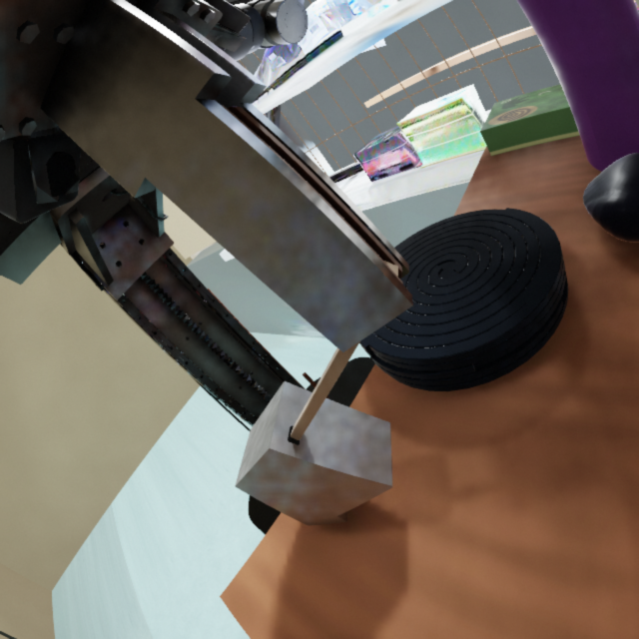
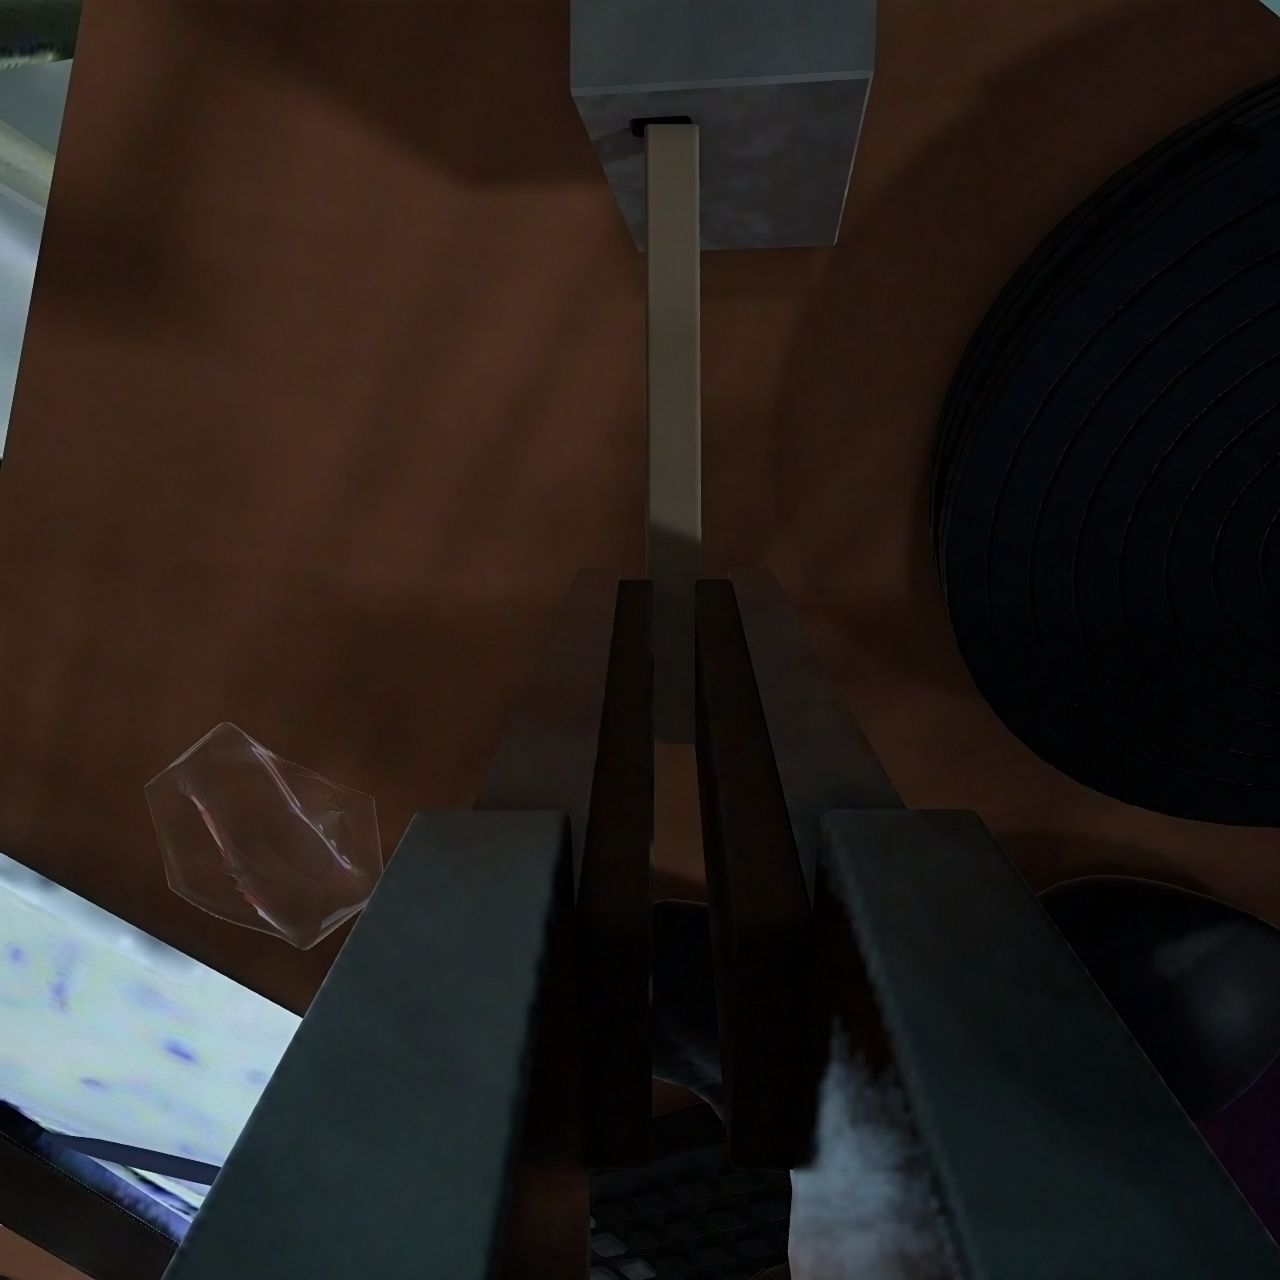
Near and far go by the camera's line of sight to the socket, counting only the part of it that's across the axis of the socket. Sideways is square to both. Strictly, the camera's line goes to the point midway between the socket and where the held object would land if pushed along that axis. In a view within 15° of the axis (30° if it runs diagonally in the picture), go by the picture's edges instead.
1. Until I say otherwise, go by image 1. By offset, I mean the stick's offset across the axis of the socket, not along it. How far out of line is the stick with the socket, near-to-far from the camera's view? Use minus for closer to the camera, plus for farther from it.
+1.0 mm
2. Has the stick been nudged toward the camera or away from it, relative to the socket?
Away from it
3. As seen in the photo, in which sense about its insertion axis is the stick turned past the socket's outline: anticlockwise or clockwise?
clockwise
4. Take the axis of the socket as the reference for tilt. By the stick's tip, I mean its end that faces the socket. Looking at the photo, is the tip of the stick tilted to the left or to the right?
To the right.
